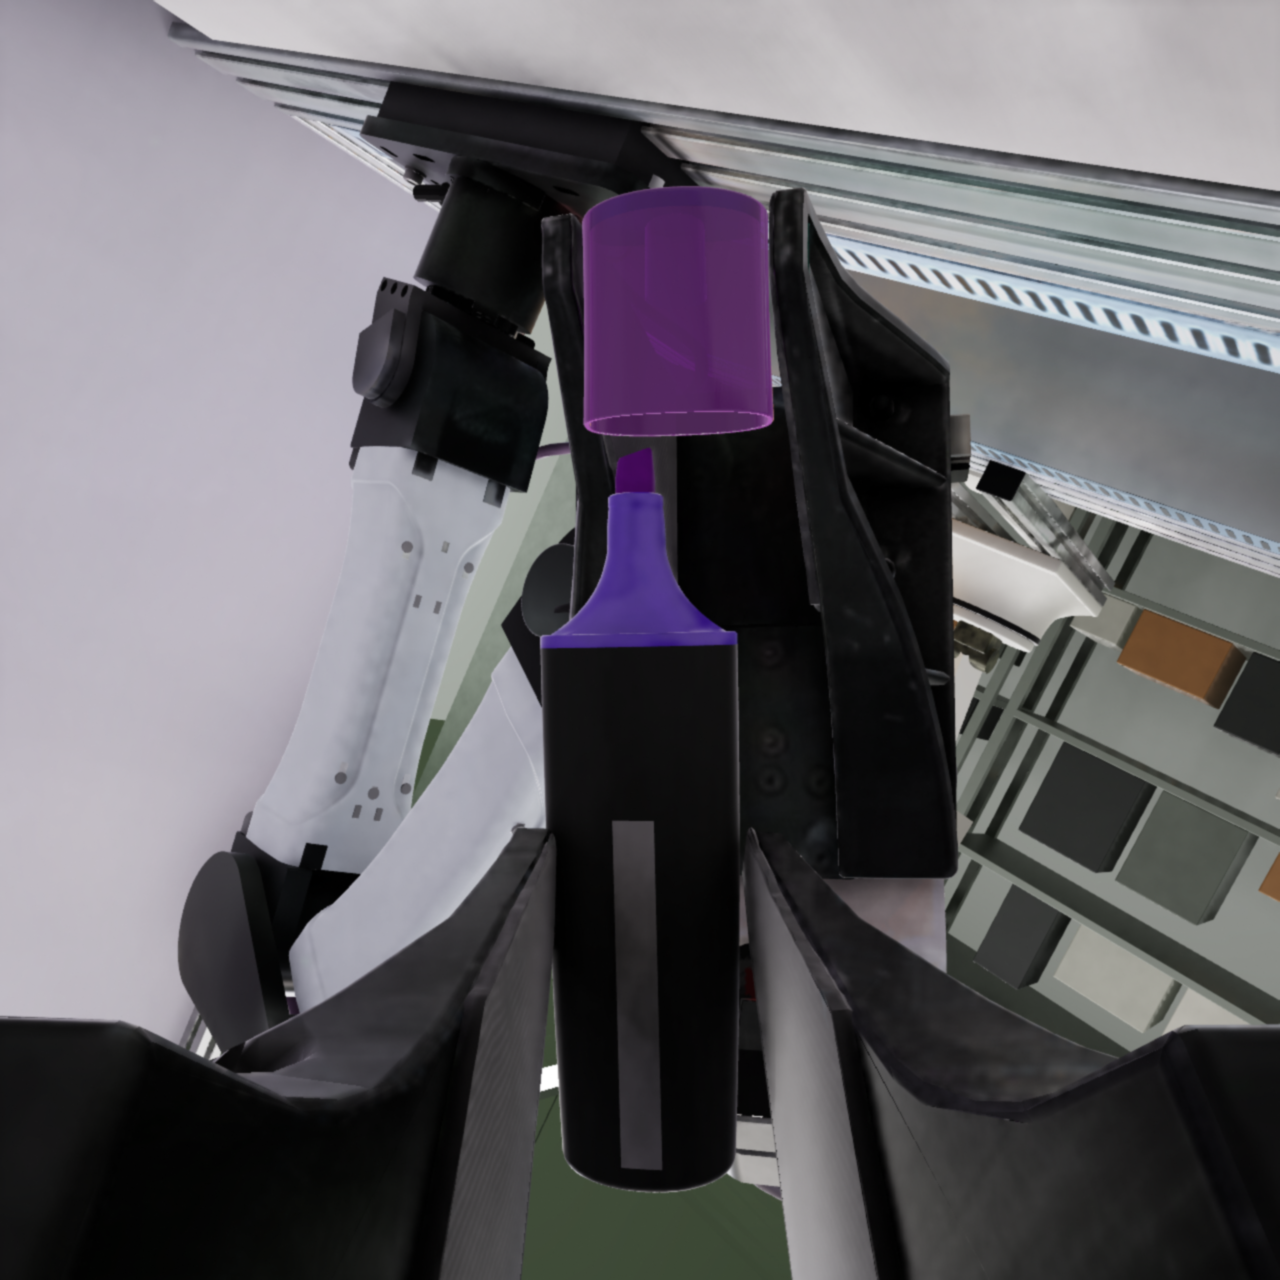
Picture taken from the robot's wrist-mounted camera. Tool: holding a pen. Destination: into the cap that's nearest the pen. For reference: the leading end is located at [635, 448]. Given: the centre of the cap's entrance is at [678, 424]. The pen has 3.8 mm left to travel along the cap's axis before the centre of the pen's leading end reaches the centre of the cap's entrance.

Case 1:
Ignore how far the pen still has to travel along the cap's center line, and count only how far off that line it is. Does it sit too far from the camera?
No.
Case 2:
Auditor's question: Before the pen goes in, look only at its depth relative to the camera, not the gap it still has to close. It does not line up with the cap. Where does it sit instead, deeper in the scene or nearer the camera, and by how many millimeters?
Nearer the camera, 2.9 mm
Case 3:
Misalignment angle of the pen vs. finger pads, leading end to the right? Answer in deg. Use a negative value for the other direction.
-1
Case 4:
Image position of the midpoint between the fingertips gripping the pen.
[643, 814]
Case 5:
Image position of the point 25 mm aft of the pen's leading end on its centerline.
[638, 627]
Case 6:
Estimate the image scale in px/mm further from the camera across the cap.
1.5
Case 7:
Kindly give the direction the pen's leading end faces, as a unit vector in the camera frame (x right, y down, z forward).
[-0.02, -1.00, 0.00]
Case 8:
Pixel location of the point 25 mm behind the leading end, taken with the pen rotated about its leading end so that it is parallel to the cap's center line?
[638, 627]
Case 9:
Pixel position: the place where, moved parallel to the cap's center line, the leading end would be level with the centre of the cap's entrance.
[634, 421]
